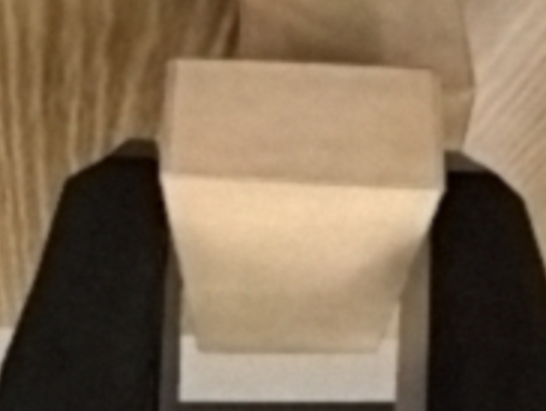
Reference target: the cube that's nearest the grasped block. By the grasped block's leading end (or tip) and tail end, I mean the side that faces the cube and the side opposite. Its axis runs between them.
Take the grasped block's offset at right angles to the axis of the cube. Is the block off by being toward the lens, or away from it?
Toward the lens, 1.7 mm.
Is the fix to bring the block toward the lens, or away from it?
Away from the lens, 1.7 mm.
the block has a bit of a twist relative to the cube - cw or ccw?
cw
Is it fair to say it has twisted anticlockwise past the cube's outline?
No
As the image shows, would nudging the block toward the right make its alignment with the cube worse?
No
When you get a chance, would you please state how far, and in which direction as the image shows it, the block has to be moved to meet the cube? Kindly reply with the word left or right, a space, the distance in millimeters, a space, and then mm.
right 9.1 mm
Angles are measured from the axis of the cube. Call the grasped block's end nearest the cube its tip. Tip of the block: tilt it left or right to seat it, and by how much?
Left by 4.0°
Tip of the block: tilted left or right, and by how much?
Right by 4.0°
